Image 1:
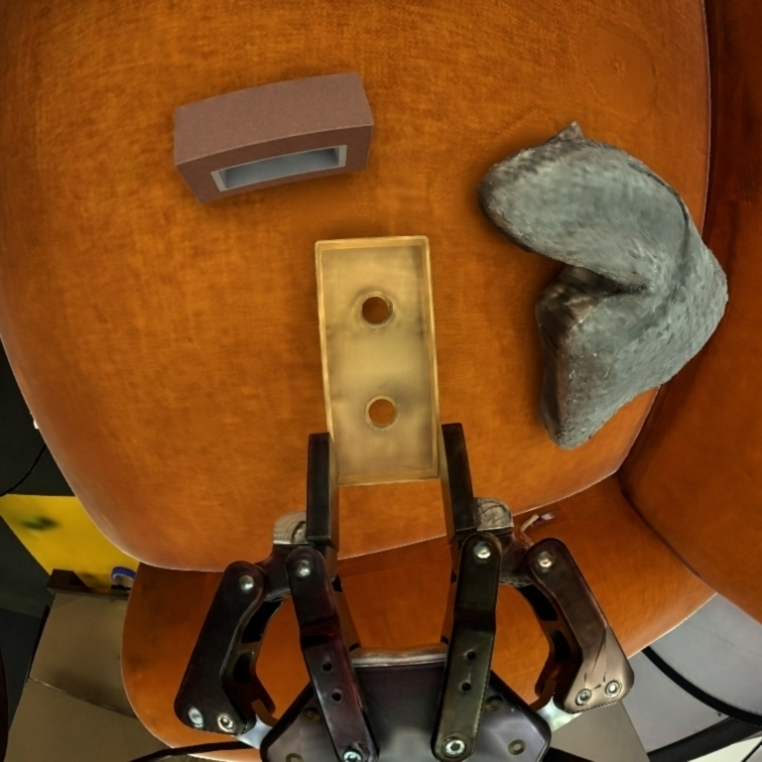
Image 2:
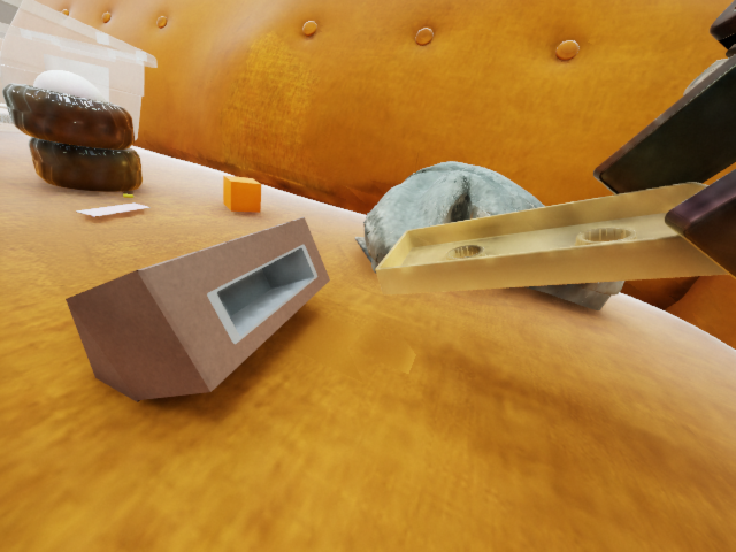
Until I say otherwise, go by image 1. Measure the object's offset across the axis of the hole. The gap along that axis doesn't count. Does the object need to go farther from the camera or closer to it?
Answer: Closer to the camera, by 11 mm.
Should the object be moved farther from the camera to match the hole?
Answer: No
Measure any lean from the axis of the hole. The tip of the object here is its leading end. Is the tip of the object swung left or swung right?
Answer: It's swung right.
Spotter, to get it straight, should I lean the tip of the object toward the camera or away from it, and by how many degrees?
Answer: Away from the camera, 5.2°
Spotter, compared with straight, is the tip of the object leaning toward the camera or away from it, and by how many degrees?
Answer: Toward the camera, 5.2°
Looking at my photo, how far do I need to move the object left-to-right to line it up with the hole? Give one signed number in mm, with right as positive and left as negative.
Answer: -27 mm
